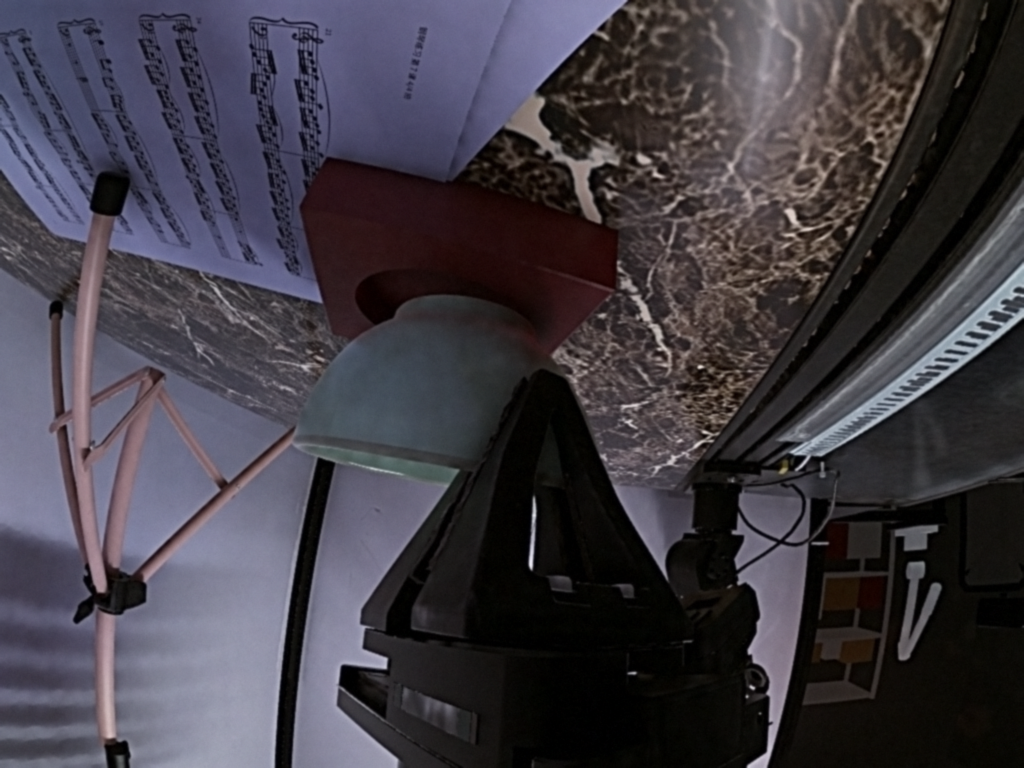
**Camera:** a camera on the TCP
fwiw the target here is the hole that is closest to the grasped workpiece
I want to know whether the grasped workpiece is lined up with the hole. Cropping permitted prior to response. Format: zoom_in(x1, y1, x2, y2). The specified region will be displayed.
zoom_in(170, 90, 640, 560)
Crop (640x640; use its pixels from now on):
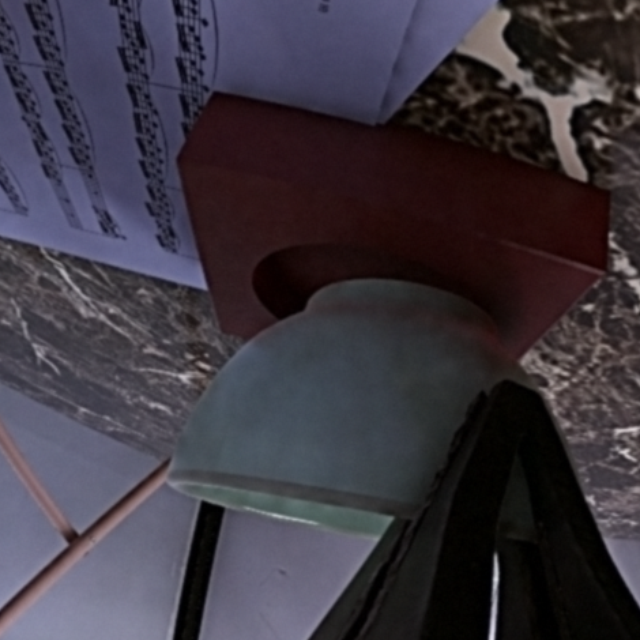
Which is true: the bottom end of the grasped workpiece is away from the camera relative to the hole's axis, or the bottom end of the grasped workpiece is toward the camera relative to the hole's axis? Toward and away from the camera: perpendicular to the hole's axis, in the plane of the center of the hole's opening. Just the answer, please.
toward
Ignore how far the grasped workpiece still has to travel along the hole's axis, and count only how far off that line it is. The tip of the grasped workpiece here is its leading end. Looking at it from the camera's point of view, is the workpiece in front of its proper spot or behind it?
front
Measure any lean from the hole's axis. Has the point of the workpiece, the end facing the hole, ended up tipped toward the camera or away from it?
Toward the camera
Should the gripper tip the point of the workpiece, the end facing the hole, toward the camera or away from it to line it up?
Away from it
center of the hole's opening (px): [368, 311]
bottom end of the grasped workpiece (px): [401, 321]
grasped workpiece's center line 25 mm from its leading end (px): [389, 401]
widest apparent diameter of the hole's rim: 243 px
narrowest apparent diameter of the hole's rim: 106 px
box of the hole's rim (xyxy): [251, 243, 490, 361]
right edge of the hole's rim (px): [486, 340]
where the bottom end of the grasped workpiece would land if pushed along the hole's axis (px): [404, 312]
